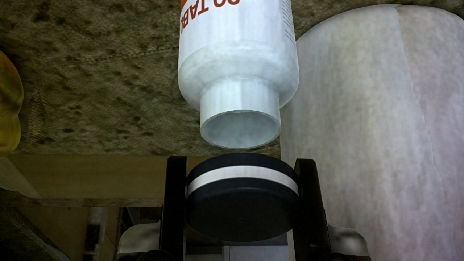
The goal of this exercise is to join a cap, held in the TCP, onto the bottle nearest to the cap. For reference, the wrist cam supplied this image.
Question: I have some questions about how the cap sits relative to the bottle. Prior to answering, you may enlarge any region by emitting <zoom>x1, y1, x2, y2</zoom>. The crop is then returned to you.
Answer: <zoom>170, 50, 370, 250</zoom>
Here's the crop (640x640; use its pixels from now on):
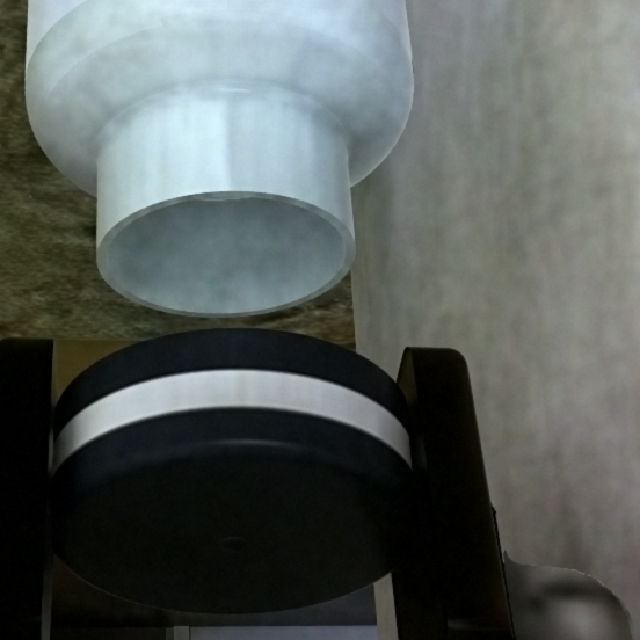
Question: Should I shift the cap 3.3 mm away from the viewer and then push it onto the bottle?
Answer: Not yet. Tilt the cap's back end 8.3 degrees away from the viewer, pivoting on its leading end. Then make that move, and guide it straight on.
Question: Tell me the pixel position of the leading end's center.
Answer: [231, 425]
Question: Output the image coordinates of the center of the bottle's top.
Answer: [226, 259]
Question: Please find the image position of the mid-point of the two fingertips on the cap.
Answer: [228, 391]
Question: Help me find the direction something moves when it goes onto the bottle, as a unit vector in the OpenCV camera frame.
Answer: [-0.03, -0.87, 0.49]
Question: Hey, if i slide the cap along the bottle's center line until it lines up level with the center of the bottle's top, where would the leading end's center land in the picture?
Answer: [223, 246]
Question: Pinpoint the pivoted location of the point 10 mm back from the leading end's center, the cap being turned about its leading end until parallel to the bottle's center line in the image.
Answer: [234, 511]
